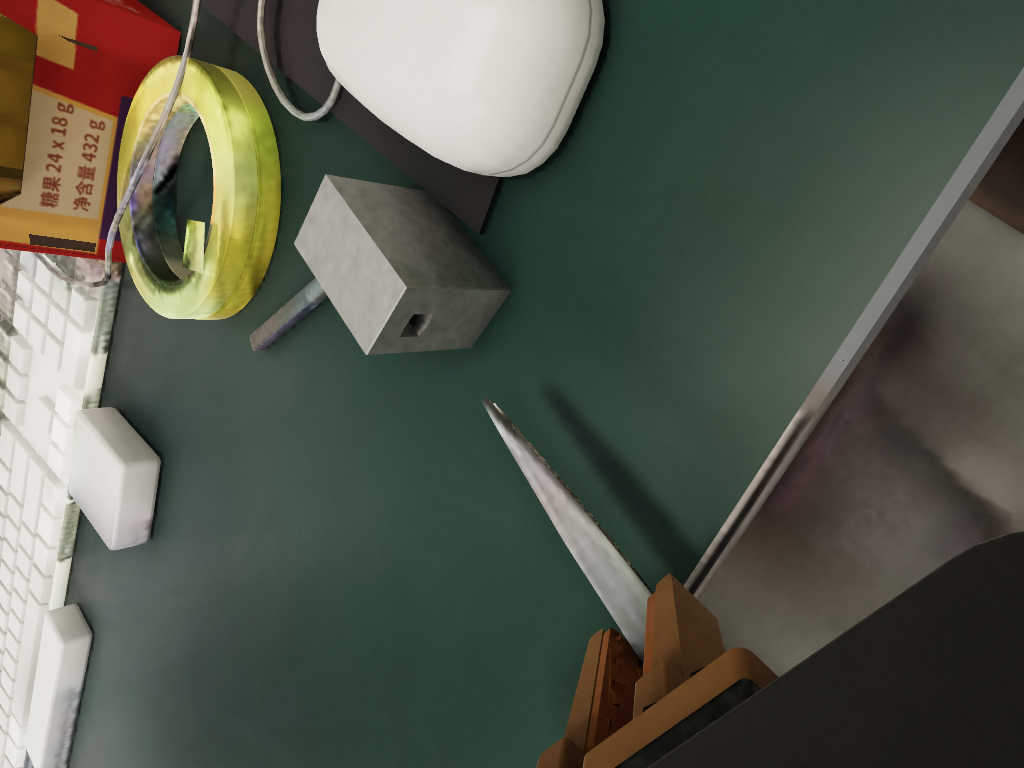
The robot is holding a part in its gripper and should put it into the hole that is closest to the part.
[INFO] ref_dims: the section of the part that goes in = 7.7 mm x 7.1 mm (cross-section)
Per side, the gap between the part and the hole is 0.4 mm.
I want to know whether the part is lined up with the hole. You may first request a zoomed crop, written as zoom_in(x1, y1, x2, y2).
zoom_in(320, 220, 560, 460)
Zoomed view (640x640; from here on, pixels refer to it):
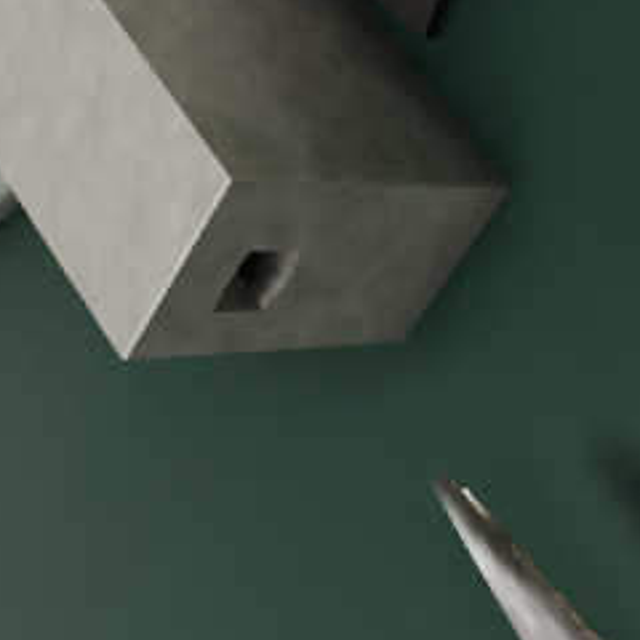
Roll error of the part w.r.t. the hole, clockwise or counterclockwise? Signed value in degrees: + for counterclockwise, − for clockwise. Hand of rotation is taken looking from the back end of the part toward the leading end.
-28
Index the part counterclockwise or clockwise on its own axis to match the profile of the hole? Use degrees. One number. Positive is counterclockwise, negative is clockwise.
28
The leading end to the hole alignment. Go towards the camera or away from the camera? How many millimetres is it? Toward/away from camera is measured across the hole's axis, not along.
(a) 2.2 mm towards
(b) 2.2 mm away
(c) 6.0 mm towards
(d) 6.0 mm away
b
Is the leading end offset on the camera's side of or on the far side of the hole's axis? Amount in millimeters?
camera's side, 2.2 mm
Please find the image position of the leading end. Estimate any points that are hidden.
[450, 486]
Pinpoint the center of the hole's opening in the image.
[259, 281]
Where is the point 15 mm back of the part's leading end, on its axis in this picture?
[538, 609]
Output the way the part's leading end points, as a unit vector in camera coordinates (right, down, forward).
[-0.55, -0.73, 0.41]
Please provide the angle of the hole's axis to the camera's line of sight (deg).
58 degrees
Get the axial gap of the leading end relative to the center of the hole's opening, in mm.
31.5 mm
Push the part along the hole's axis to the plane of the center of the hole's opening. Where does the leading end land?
[281, 251]
